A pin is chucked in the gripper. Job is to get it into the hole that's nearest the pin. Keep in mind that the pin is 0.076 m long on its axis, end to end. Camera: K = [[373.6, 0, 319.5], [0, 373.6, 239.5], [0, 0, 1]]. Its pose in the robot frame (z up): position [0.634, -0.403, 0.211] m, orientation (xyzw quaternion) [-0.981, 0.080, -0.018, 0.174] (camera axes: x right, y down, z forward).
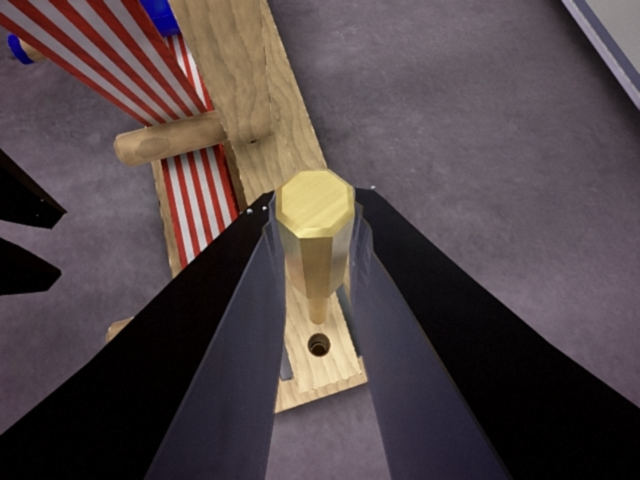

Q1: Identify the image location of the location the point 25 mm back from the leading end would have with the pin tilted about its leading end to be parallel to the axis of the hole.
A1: (318, 302)
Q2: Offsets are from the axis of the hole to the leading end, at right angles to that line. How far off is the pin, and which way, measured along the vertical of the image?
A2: 9 mm toward the top
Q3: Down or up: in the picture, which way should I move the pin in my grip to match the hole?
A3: down
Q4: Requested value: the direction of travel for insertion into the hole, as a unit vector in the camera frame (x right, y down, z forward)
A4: [-0.01, 0.34, 0.94]
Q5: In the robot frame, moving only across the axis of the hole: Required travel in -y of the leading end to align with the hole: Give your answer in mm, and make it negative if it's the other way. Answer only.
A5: 9
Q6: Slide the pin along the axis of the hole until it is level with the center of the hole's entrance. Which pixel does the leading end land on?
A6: (318, 319)
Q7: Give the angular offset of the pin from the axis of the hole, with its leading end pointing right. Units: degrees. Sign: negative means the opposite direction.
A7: 0.5
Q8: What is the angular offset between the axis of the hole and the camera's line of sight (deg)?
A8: 4.5
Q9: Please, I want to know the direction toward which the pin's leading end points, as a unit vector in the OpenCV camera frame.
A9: [0.00, 0.41, 0.91]
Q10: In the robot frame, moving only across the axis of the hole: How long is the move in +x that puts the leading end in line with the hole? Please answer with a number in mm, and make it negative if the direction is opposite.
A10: -1
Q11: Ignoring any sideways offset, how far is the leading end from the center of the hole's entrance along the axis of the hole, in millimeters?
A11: Can't tell exactly when looking along the axis: about 0 to 11 mm. A look from the side would help.
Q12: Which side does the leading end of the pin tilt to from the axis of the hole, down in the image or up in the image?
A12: Down
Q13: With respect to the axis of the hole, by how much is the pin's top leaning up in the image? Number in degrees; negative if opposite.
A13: 4.2
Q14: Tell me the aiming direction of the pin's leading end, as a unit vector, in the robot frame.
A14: [0.00, -0.07, -1.00]
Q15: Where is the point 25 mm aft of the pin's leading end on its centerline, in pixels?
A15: (317, 295)
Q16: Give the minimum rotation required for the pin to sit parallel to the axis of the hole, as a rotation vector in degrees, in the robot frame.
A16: [4, 0, 0]
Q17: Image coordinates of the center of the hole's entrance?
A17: (319, 344)
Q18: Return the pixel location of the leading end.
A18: (318, 316)
